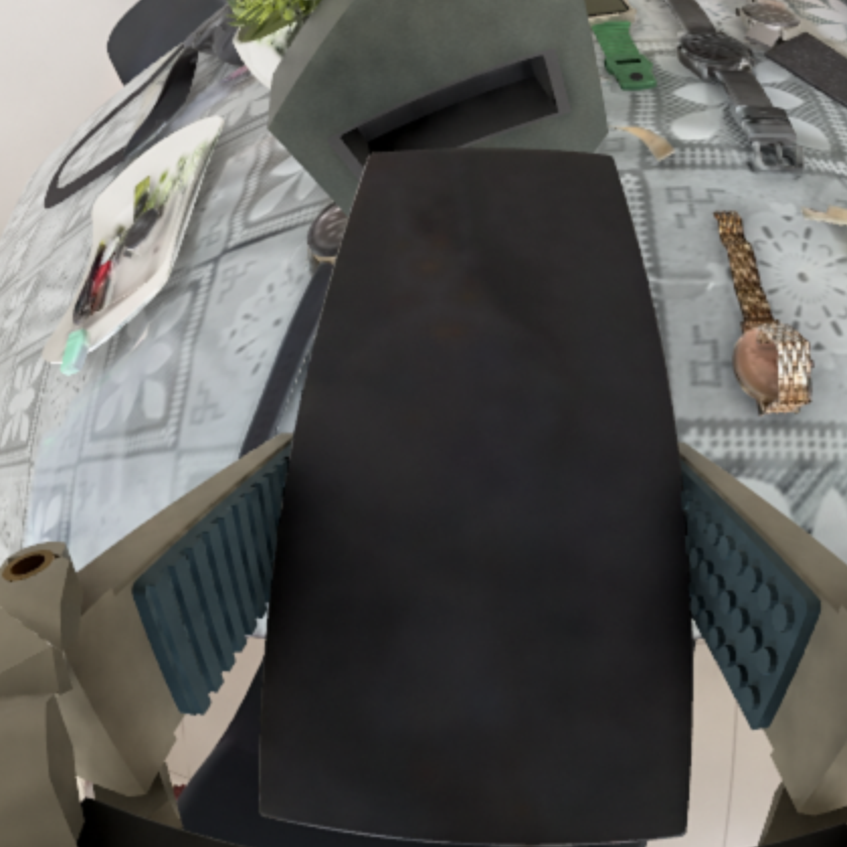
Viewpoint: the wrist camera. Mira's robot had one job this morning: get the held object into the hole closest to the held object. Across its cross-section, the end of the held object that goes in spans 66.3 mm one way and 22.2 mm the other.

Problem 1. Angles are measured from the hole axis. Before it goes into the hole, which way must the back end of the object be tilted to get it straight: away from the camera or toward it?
The back end must be tilted 10° away from the camera.
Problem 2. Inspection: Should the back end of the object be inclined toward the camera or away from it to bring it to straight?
The back end should be inclined 10° away from the camera.
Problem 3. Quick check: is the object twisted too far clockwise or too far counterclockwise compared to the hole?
clockwise
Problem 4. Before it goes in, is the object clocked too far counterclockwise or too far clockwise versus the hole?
clockwise
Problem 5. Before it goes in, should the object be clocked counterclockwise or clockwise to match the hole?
counterclockwise
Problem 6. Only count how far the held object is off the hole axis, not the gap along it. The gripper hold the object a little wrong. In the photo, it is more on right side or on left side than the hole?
Right side
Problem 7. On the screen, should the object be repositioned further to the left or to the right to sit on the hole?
It should be repositioned further to the left.
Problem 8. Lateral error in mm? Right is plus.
4.1 mm
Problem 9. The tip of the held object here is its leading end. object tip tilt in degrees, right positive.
13
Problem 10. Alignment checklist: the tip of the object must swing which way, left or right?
left
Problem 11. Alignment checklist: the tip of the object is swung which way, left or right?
right
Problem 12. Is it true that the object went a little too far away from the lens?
No
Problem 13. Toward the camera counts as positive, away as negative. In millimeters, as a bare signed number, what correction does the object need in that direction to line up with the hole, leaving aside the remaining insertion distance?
-3.0
